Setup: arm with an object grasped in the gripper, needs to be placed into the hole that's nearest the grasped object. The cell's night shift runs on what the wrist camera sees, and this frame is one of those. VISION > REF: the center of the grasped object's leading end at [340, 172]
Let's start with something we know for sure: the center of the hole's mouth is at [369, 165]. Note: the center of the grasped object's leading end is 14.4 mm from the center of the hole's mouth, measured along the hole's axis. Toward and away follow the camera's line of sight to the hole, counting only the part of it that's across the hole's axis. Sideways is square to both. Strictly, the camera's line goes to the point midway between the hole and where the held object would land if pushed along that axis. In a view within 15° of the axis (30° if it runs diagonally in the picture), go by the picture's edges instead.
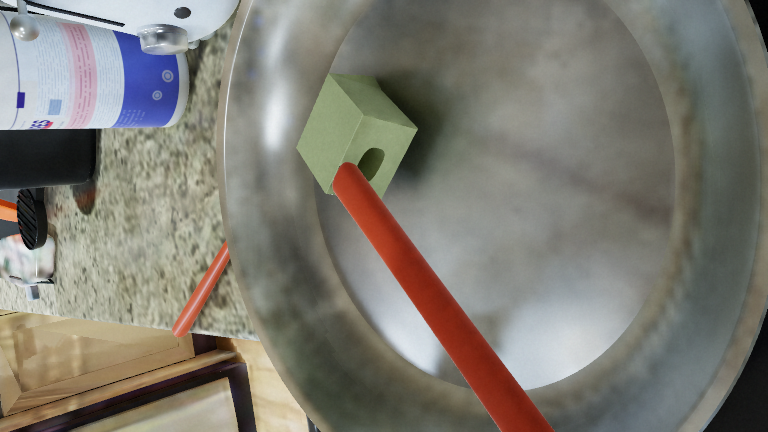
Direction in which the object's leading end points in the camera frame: [-0.42, -0.57, 0.71]
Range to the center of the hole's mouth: 30.4 cm
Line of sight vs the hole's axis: 42°
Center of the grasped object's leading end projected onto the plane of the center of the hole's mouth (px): [329, 156]
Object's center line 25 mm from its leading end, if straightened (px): [361, 202]

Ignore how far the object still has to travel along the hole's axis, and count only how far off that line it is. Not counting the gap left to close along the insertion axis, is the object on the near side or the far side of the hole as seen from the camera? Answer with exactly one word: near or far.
near

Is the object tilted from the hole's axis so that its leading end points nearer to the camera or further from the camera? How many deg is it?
Further, 1°

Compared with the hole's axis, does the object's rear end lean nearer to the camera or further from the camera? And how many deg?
Nearer, 1°

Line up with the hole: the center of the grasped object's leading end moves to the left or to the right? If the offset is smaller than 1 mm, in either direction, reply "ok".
Right

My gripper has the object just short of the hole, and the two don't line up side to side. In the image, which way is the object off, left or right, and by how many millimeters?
Left, 13.3 mm
